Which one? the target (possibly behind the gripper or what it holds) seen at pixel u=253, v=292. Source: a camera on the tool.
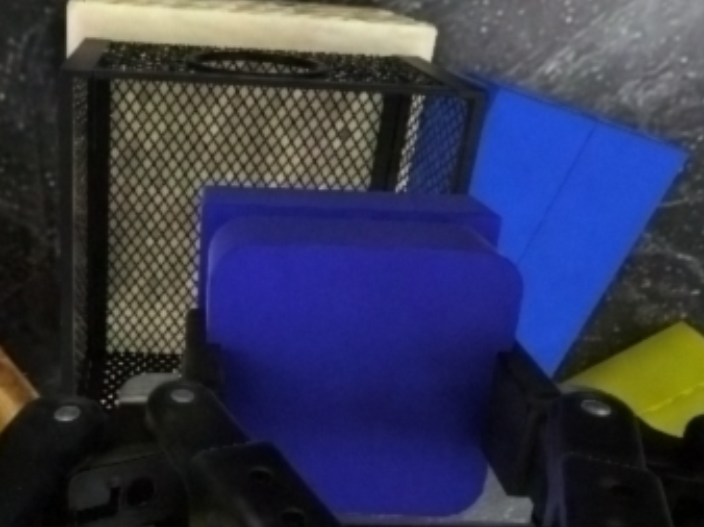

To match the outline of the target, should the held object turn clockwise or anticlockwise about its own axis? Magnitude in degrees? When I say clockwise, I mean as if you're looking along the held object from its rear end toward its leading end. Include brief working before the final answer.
Across its leading end, its midline runs from (196, 309) to (453, 320)
Matched to the target, that would run from (196, 307) to (453, 323)
So it's rolled about 1° anticlockwise
=> 1 degree clockwise
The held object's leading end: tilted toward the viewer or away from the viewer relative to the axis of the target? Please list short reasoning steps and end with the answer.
If it were straight, the held object would be seen about 29° from end-on
It's seen about 24° from end-on
Its rear end leans 29 - 24 = 5° toward the viewer, so its leading end points away from the viewer
=> Away
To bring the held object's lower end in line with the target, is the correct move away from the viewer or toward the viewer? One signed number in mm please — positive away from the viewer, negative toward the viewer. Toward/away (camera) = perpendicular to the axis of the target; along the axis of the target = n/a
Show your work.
Leading end at (324, 315), target at (253, 292)
Gap along the axis ≈ 9.8 mm
Pushed straight in, it lands at (318, 297)
Its miss has a component of 23.2 px away from the viewer
Scale that way ≈ 3.44 px/mm
Offset = 23.2 / 3.44 = 6.7 mm
=> -6.7
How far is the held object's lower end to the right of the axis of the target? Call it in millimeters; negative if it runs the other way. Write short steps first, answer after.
Leading end at (324, 315), target at (253, 292)
Gap along the axis ≈ 9.8 mm
Pushed straight in, it lands at (318, 297)
Its miss has a component of 60.4 px to the right
Scale that way ≈ 3.88 px/mm
Offset = 60.4 / 3.88 = 15.6 mm
=> 15.6
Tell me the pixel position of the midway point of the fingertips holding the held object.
(333, 344)
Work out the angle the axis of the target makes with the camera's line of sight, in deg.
26
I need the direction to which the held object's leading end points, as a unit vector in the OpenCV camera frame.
[0.03, -0.35, 0.94]
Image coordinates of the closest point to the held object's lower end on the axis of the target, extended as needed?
(256, 309)
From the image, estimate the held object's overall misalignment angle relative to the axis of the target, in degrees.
5
